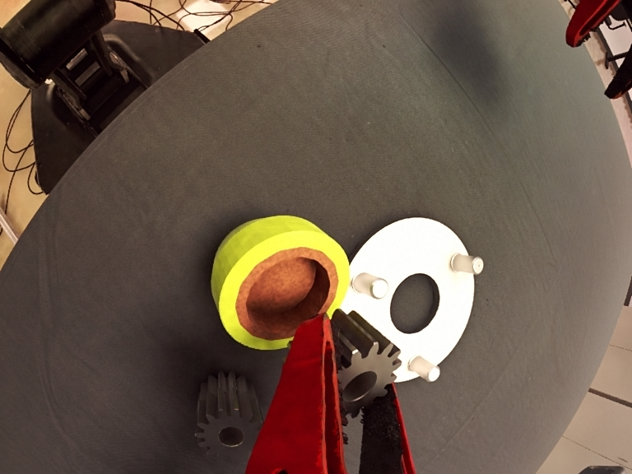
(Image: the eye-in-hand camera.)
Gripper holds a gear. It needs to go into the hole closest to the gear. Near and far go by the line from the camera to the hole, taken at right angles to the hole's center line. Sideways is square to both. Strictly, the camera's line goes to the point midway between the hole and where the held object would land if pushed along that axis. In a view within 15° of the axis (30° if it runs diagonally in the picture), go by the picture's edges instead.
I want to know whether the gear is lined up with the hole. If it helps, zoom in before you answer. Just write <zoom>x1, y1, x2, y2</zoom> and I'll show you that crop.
<zoom>200, 200, 420, 420</zoom>
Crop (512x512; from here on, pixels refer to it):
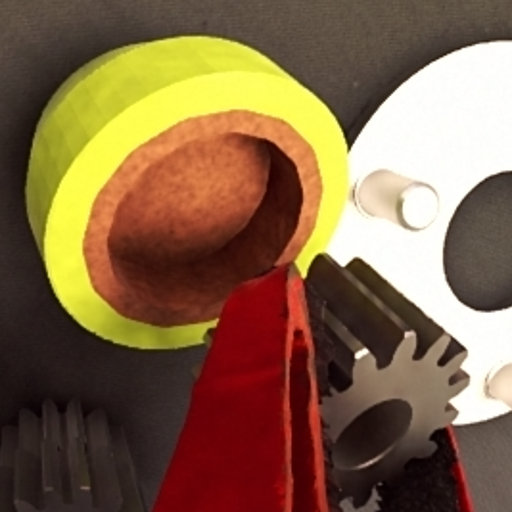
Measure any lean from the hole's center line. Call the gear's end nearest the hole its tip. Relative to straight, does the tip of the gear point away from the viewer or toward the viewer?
away
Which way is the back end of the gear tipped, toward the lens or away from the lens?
Toward the lens
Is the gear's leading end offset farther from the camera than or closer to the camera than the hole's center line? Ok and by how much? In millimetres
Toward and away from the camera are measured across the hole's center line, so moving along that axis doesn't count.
11.3 mm farther
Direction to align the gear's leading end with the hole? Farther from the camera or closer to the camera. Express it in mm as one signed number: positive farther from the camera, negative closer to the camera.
-11.3
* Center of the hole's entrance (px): x=210, y=227
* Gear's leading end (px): x=296, y=347
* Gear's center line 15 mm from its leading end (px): x=339, y=397
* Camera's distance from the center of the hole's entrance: 14.3 cm
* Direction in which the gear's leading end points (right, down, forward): [-0.47, -0.32, 0.83]
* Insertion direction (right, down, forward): [-0.47, -0.40, 0.79]
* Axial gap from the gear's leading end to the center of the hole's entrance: 28.1 mm
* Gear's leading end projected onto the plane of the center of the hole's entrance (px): x=230, y=260
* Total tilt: 5°
